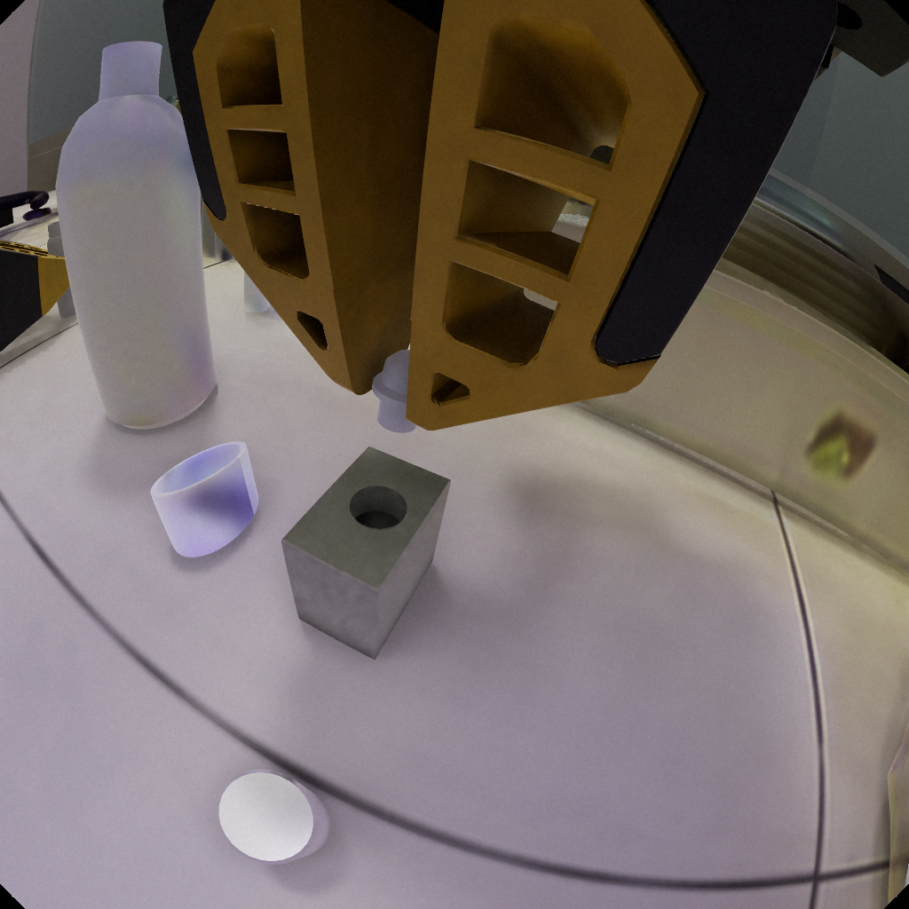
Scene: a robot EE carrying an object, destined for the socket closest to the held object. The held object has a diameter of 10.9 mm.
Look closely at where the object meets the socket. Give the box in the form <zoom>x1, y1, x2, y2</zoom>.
<zoom>270, 340, 540, 610</zoom>
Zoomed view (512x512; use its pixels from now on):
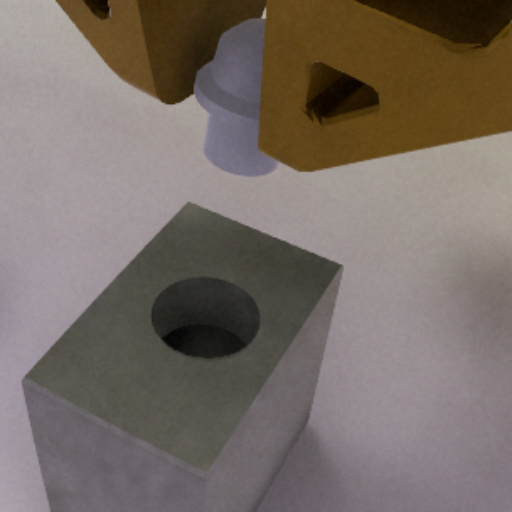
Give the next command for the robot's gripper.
Tilt the object's top 5.5° left, pivoting on its lower end. Shift the object 2.1 mm left and 2.3 mm towards the camera. Then push it straight in.
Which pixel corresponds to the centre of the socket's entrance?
(205, 315)
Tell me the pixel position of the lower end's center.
(241, 152)
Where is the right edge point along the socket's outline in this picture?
(260, 320)
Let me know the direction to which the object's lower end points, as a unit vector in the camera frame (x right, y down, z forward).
[-0.26, 0.76, 0.59]
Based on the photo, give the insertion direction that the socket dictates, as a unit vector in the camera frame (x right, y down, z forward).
[-0.17, 0.76, 0.63]
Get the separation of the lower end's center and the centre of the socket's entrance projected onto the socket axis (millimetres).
20.1
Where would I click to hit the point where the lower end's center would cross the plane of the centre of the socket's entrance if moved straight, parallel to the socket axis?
(226, 302)
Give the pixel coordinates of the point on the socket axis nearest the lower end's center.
(217, 164)
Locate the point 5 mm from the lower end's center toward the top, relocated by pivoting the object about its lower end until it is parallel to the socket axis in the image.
(247, 107)
